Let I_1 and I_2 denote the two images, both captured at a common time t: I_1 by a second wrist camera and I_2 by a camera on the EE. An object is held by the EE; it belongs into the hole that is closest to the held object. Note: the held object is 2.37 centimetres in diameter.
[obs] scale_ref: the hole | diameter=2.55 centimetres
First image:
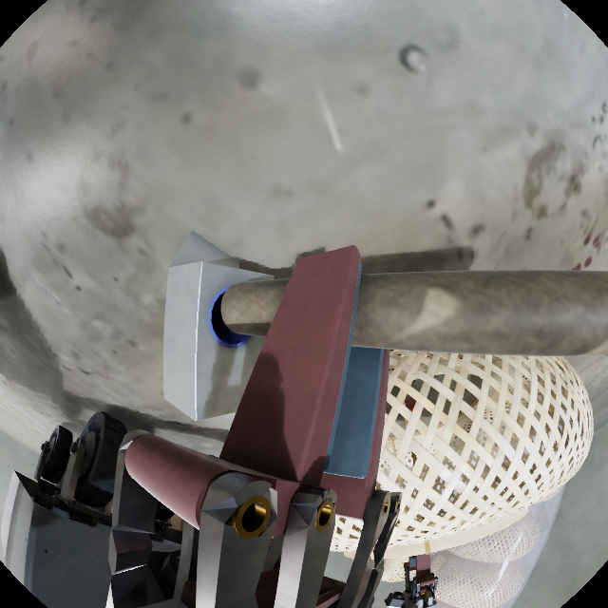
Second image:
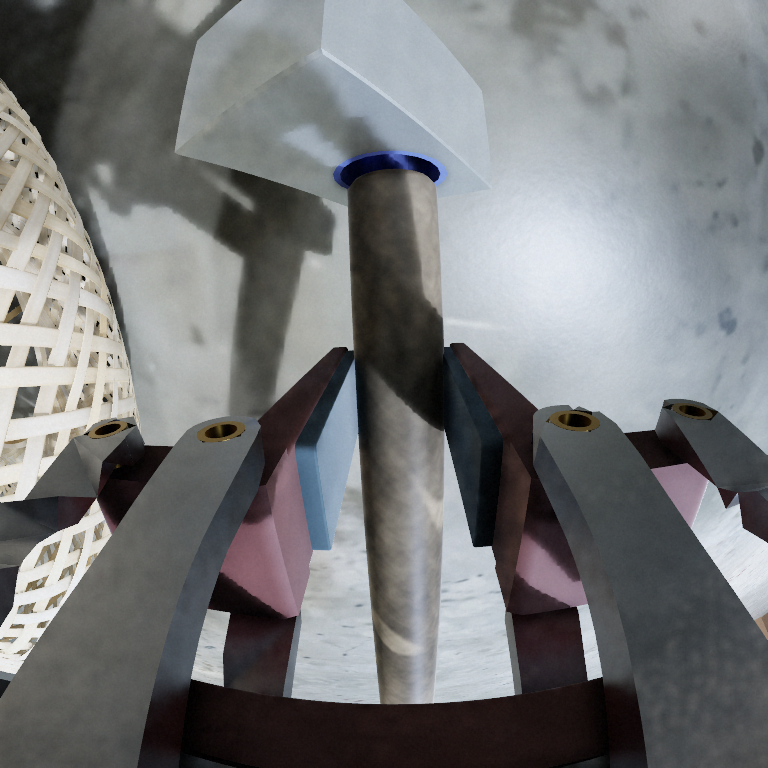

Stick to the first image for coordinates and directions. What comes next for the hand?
Move the object 4.3 mm toward the bottom of the picture and 2.2 mm nearer to the camera. Then slide it straight in.
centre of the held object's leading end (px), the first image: [239, 307]
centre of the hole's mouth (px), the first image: [234, 316]
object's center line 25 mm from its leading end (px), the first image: [277, 308]
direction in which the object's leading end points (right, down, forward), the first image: [-0.78, -0.01, 0.62]
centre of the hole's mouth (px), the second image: [390, 175]
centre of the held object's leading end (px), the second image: [391, 183]
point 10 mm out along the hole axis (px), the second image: [391, 210]
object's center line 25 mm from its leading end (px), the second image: [395, 272]
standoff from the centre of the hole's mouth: 0.4 mm
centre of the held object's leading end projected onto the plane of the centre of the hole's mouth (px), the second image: [391, 182]
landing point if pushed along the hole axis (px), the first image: [238, 307]
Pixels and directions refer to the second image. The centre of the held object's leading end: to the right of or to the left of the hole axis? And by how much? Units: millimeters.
0.4 mm right
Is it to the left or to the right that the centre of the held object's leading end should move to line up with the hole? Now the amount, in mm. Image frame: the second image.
0.4 mm left
